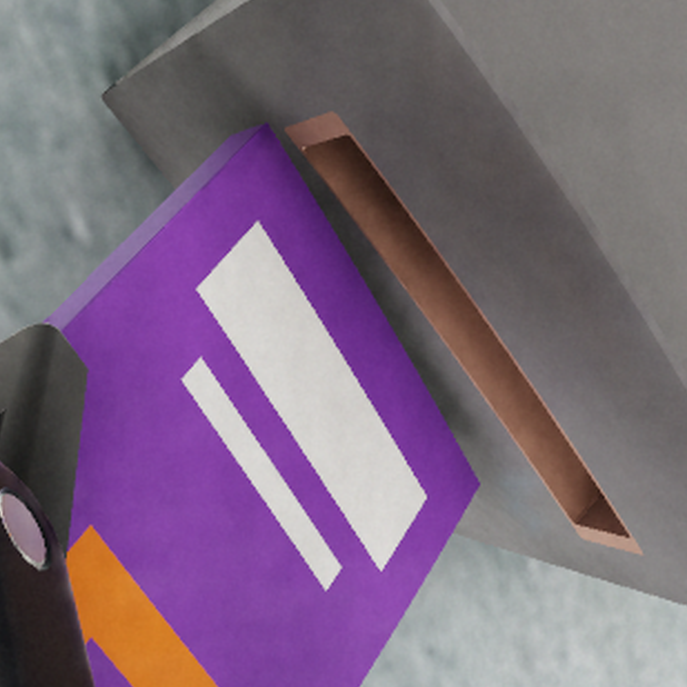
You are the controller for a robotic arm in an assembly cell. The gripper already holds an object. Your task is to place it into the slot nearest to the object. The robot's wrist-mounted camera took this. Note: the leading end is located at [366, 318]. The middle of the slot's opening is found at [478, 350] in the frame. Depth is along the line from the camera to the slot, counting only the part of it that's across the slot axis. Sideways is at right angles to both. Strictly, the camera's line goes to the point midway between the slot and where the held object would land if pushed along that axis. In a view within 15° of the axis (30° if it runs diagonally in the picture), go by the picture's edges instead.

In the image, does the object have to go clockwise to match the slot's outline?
No.
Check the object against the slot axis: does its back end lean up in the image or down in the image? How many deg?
7° down
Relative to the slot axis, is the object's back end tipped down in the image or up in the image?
down
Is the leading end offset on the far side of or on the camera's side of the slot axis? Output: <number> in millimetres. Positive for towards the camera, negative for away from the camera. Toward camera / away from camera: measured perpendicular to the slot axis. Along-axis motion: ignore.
-9.4
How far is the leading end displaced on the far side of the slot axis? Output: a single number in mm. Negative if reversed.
9.4
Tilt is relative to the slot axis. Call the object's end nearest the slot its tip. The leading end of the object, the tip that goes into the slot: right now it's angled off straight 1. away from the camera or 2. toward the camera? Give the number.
1
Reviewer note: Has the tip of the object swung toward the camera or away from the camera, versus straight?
The tip has swung 20° away from the camera.
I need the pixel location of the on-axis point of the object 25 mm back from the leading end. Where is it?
[275, 441]
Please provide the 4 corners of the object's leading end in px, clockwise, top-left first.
[230, 134], [268, 120], [482, 483], [443, 485]
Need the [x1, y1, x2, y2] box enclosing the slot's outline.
[300, 133, 631, 538]
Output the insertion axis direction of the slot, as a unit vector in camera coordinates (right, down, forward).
[0.72, -0.67, 0.18]
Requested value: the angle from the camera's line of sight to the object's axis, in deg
49
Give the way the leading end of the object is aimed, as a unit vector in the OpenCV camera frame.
[0.58, -0.62, 0.53]
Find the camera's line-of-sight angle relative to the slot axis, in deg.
66
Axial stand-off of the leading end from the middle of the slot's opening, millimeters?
4.1 mm
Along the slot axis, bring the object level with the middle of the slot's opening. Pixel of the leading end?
[386, 298]
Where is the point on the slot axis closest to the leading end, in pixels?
[458, 372]
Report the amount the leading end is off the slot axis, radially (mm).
16.6
